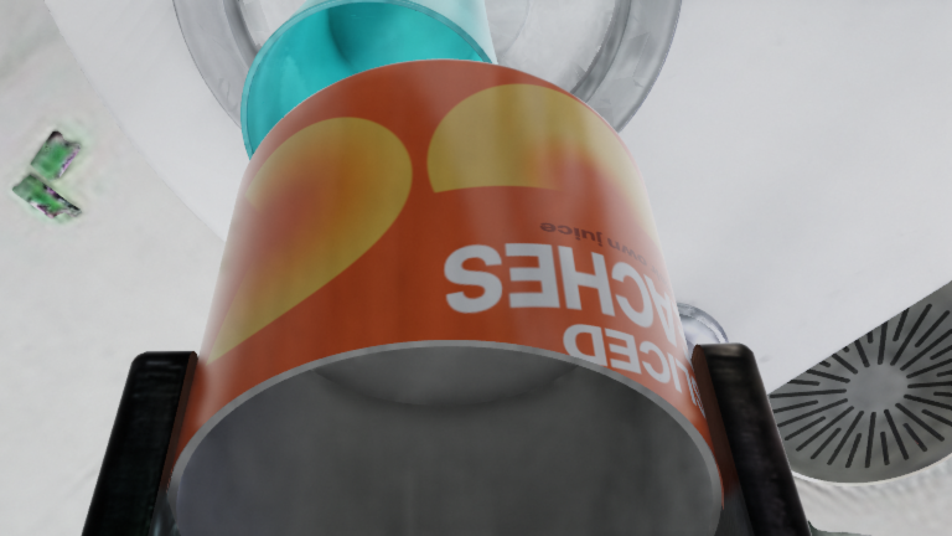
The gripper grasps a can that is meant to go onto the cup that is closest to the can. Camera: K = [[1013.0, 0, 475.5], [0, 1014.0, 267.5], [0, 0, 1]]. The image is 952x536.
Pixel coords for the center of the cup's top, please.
[376, 131]

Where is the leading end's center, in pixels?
[443, 236]

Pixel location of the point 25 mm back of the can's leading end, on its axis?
[445, 349]

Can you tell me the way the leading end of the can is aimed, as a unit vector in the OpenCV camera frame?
[-0.03, -0.66, 0.75]

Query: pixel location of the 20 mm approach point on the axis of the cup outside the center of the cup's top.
[363, 181]

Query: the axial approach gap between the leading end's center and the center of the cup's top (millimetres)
26.6

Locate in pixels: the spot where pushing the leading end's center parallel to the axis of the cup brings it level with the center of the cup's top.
[450, 163]

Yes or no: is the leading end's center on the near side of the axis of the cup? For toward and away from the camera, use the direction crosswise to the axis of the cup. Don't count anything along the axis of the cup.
no

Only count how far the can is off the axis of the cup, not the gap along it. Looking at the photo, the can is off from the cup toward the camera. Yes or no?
No

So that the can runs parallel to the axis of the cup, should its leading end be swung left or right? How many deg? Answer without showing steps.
4.7° right

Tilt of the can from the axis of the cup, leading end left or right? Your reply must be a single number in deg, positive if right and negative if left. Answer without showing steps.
-4.7

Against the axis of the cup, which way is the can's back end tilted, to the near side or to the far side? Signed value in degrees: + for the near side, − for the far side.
-9.5

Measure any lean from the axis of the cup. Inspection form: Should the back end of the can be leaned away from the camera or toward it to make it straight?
The back end should be leaned 9.5° toward the camera.
